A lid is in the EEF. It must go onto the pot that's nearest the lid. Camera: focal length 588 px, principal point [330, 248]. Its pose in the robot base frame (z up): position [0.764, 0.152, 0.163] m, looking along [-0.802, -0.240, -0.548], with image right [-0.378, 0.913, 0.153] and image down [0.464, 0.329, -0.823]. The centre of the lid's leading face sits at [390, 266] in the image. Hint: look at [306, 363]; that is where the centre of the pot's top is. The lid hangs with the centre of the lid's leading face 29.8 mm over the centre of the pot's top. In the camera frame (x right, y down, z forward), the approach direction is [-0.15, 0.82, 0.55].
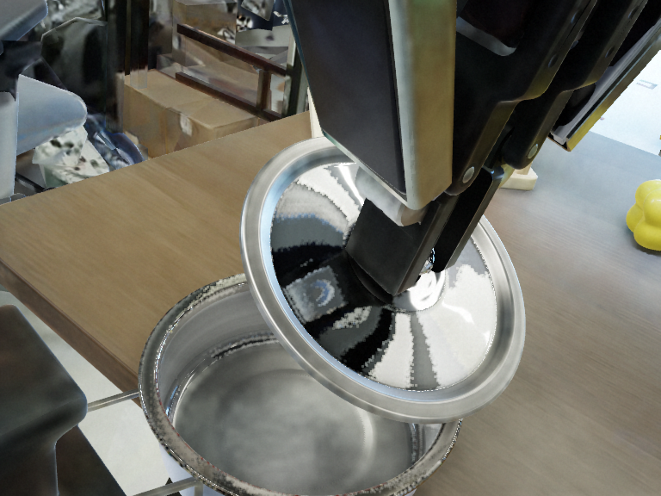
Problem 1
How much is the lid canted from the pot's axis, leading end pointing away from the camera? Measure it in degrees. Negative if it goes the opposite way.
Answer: 17

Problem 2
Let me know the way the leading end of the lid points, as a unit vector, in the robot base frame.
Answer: [-0.20, -0.40, -0.89]

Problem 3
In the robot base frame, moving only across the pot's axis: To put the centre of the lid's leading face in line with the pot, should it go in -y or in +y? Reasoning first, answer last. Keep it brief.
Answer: Move right ≈ -18.9 mm, along [-0.22, 0.97, 0.00]
Move away from the camera ≈ -19.2 mm, along [-0.97, -0.22, 0.00]
y: -18.9 × 0.97 + -19.2 × -0.22 = -14.1 mm
Final answer: -y

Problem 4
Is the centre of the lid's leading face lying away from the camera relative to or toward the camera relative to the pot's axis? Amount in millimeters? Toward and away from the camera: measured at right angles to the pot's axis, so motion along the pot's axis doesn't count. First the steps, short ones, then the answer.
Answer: Leading end at [390, 266], pot at [306, 363]
Gap along the axis ≈ 29.8 mm
Pushed straight on, it lands at [372, 337]
Its miss has a component of 40.6 px away from the camera
Scale that way ≈ 2.11 px/mm
Offset = 40.6 / 2.11 = 19.2 mm
Final answer: Away, 19.2 mm

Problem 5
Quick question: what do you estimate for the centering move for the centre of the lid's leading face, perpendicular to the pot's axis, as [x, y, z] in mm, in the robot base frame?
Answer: [22.9, -14.1, 0.0]

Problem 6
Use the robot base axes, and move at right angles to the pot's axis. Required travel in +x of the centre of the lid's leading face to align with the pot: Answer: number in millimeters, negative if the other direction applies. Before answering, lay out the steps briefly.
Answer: Move right ≈ -18.9 mm, along [-0.22, 0.97, 0.00]
Move away from the camera ≈ -19.2 mm, along [-0.97, -0.22, 0.00]
x: -18.9 × -0.22 + -19.2 × -0.97 = 22.8 mm
Final answer: 22.8

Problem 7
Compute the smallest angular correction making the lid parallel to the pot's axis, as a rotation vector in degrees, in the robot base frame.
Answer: [24, -12, 0]

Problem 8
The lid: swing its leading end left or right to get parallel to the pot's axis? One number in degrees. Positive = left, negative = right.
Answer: -20

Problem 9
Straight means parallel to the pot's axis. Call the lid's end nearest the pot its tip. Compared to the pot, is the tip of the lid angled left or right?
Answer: Left.

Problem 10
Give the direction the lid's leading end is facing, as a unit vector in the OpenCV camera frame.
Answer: [-0.43, 0.51, 0.74]

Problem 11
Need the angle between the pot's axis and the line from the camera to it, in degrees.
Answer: 45°
